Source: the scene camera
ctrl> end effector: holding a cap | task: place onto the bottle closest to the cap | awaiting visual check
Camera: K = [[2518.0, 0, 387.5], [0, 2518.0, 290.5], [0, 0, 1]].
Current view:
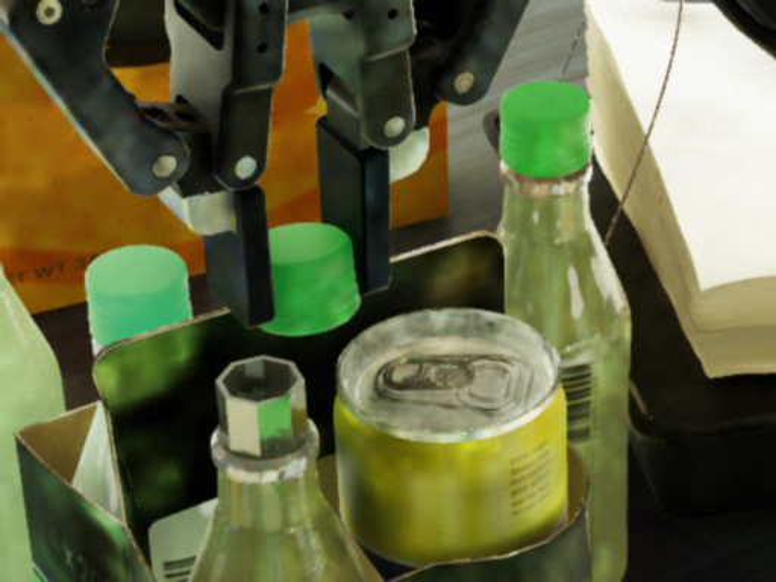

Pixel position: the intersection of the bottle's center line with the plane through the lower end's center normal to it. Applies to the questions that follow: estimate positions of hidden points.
(255, 325)

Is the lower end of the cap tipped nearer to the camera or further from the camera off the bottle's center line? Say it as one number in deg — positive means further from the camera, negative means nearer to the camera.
-8.5

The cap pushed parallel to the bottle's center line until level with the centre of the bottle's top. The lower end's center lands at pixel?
(309, 369)

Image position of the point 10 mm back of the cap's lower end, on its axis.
(300, 275)

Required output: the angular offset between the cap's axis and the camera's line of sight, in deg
65.6

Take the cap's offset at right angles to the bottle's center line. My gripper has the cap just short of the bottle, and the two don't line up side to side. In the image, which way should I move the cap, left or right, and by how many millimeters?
Left, 11.7 mm

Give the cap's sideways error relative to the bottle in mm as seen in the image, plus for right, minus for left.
+11.7 mm

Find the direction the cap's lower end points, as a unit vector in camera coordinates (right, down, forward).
[0.11, 0.91, 0.41]

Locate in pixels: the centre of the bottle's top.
(259, 380)

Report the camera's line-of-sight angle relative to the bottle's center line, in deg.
55.7

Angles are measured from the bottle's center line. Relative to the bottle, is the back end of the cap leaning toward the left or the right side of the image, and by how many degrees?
Toward the left side, 3.2 degrees

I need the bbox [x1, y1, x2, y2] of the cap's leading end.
[250, 291, 360, 338]

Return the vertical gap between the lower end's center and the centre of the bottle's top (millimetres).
15.2

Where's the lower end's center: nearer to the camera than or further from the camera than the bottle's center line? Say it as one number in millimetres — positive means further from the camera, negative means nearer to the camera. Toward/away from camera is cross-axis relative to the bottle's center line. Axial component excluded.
3.0

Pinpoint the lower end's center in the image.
(305, 314)
